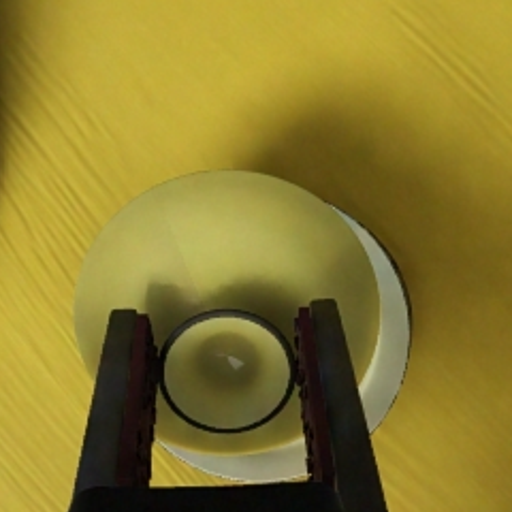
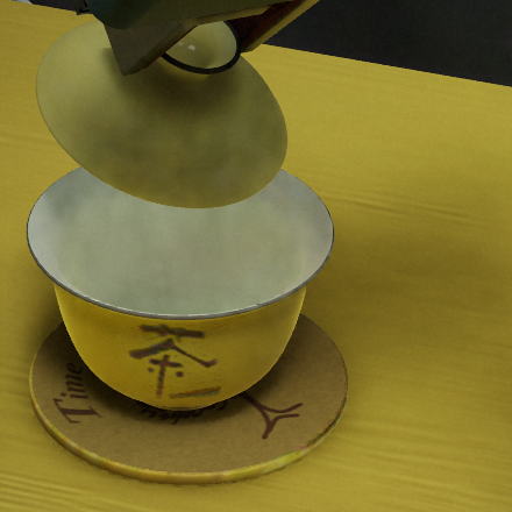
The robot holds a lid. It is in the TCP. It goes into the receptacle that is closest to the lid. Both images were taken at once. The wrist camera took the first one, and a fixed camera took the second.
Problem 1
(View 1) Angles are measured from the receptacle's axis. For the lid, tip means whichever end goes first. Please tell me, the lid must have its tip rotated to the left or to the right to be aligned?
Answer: To the right.
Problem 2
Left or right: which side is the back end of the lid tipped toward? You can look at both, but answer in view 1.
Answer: Right
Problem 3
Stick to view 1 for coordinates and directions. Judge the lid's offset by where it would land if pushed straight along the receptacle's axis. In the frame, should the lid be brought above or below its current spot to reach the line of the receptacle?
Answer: Below
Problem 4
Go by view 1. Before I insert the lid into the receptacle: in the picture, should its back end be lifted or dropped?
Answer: Lifted
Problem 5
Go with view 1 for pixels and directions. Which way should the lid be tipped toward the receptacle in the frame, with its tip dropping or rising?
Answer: dropping
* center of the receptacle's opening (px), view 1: (256, 336)
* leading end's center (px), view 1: (227, 321)
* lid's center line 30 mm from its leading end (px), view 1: (226, 372)
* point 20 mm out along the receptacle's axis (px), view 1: (249, 340)
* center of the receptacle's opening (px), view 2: (181, 228)
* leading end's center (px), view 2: (162, 113)
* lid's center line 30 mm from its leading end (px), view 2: (192, 38)
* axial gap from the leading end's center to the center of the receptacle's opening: 38 mm
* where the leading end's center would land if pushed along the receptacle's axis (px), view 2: (162, 222)
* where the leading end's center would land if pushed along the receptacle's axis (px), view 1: (245, 318)
